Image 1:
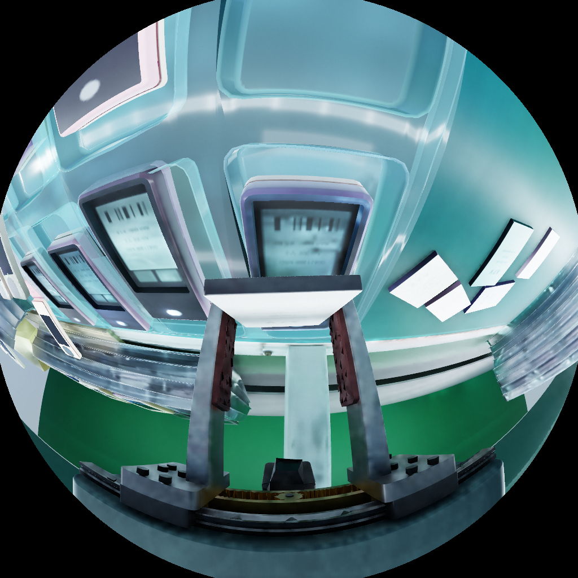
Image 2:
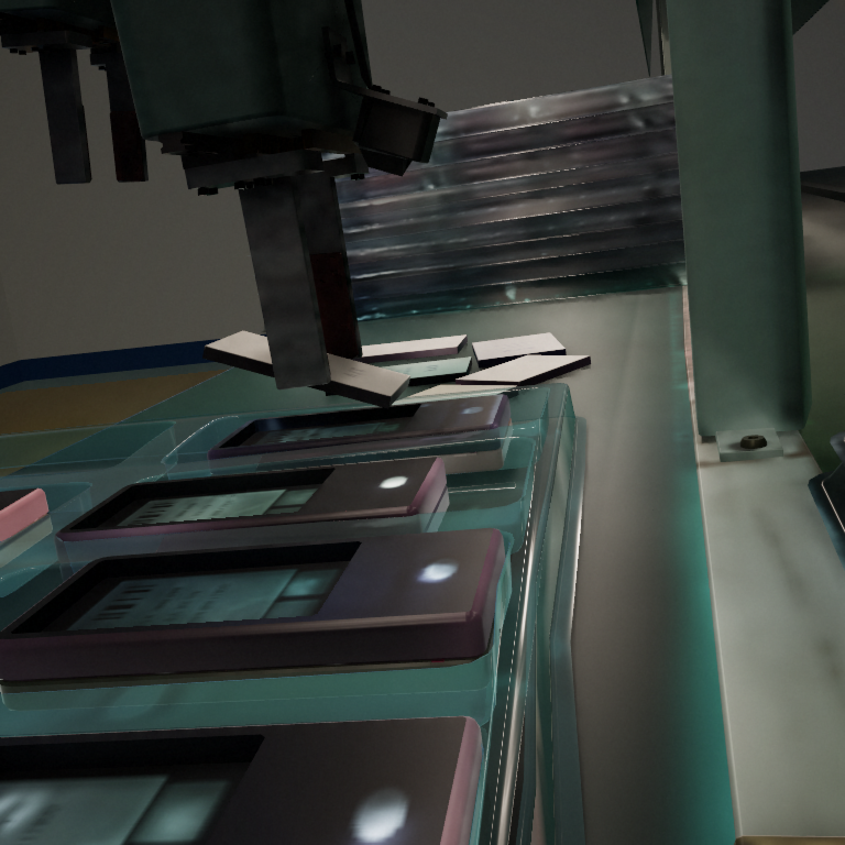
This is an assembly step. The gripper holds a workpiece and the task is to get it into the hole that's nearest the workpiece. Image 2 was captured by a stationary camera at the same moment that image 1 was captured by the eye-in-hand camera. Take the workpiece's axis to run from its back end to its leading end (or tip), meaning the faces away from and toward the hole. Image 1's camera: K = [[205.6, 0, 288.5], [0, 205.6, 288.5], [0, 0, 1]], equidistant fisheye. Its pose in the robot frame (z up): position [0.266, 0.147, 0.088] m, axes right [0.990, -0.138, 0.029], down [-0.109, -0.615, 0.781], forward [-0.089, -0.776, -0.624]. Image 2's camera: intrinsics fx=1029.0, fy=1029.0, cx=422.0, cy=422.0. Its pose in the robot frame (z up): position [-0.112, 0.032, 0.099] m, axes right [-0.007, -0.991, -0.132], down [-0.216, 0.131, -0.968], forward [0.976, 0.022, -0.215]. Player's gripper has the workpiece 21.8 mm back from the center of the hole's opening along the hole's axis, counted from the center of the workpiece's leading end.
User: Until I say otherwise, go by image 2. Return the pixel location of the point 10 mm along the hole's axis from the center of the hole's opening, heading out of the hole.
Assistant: (319,399)

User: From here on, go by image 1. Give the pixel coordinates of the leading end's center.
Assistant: (282,305)

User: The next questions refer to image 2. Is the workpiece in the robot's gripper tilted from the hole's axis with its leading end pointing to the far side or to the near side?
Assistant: far side

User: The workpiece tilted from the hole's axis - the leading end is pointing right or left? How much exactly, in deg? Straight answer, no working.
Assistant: left, 21°

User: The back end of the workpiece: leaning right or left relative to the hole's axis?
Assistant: right

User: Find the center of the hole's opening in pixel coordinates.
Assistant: (323,425)

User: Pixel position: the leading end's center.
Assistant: (309,373)

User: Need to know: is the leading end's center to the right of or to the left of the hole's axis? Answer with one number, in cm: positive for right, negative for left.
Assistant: -0.2

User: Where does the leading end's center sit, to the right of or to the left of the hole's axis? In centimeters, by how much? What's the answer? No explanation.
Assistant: left, 0.2 cm

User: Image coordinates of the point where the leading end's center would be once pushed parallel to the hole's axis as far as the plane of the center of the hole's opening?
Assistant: (319,431)

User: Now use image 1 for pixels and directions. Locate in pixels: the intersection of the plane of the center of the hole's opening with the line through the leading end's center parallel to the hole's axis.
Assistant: (282,267)

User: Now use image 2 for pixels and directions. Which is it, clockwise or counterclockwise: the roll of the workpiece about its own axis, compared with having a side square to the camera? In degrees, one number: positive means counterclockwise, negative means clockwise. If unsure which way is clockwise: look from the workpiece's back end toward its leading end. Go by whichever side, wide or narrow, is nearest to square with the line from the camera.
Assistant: -12

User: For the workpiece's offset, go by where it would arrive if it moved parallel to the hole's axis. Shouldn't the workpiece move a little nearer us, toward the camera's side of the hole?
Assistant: No

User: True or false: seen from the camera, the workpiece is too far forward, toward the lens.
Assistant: True

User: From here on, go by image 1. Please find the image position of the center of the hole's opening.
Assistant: (303,266)

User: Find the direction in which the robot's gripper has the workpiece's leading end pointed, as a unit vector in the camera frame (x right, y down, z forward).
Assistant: [-0.04, -0.95, 0.30]

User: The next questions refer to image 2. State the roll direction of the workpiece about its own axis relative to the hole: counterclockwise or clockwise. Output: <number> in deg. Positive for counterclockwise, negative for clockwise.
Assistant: 0

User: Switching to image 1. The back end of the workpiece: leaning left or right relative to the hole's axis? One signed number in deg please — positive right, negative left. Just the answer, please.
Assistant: 0

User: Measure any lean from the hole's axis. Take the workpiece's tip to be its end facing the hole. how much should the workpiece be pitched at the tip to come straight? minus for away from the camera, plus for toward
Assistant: -21°

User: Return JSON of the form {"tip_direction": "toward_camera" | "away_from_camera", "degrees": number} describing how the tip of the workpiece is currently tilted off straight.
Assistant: {"tip_direction": "toward_camera", "degrees": 21}
